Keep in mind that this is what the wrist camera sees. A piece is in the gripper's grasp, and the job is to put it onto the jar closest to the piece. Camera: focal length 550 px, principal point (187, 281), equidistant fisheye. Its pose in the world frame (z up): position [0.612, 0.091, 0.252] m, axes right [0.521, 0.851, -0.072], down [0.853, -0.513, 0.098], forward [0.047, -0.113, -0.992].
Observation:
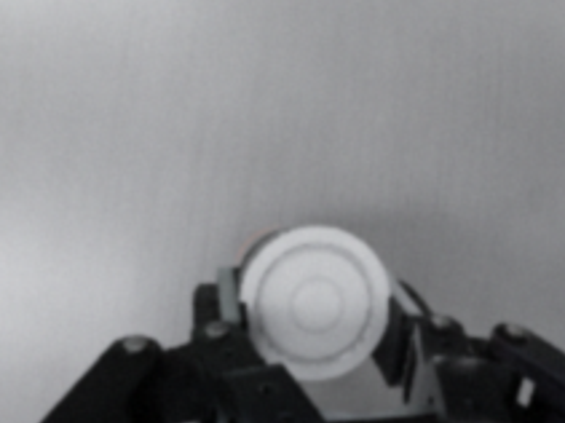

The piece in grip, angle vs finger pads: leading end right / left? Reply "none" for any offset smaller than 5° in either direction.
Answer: none

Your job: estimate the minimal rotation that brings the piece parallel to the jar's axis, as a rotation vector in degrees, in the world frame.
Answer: [1, -3, 0]

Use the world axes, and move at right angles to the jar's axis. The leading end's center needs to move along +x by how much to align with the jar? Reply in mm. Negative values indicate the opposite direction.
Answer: +0.1

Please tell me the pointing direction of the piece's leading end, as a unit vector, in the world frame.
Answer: [-0.06, -0.02, -1.00]
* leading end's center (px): (307, 297)
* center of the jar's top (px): (302, 293)
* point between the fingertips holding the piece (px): (296, 290)
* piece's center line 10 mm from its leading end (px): (314, 303)
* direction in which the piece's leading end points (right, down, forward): [0.02, -0.14, 0.99]

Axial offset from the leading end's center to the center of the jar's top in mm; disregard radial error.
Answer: Unclear when looking along the axis: about 0 to 15 mm. A side view would help.
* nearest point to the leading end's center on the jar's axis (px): (306, 297)
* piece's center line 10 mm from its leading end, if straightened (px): (313, 302)
